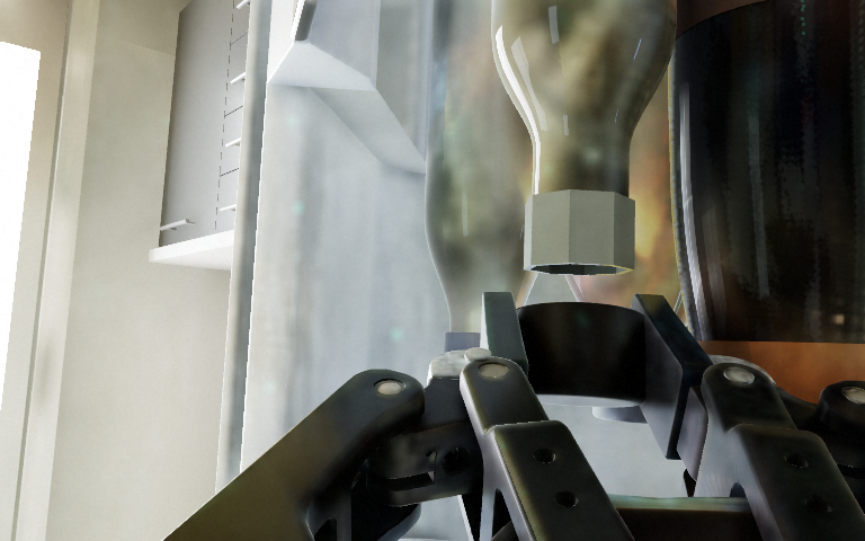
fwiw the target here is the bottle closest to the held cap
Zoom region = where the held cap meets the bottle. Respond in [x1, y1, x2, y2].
[480, 230, 680, 430]
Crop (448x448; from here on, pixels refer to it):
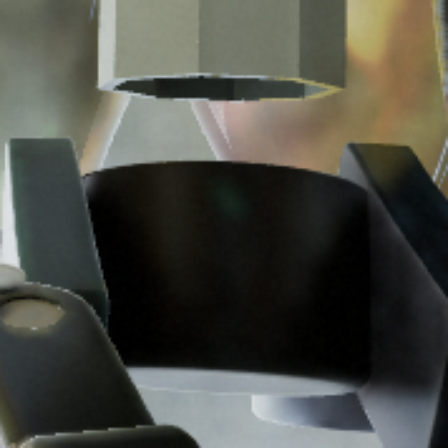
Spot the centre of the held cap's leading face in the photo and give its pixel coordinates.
(218, 190)
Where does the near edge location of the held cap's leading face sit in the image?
(218, 159)
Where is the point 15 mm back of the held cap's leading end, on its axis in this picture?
(215, 334)
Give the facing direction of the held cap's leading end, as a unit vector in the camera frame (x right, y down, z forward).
[0.07, -0.97, 0.24]
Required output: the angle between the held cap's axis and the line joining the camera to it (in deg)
79 deg
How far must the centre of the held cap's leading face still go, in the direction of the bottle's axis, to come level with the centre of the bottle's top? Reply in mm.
10.5 mm
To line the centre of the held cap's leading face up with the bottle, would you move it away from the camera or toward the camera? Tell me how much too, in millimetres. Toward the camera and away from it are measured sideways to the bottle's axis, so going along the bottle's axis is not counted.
Can't tell exactly from this view: probably between 9.0 mm toward and 2.0 mm away. A closer look or another angle would help.
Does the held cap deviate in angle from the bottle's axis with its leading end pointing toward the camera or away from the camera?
away
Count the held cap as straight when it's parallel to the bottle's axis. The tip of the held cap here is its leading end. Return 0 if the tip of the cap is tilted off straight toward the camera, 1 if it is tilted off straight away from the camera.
1
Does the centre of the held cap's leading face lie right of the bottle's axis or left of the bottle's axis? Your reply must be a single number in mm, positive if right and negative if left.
0.2
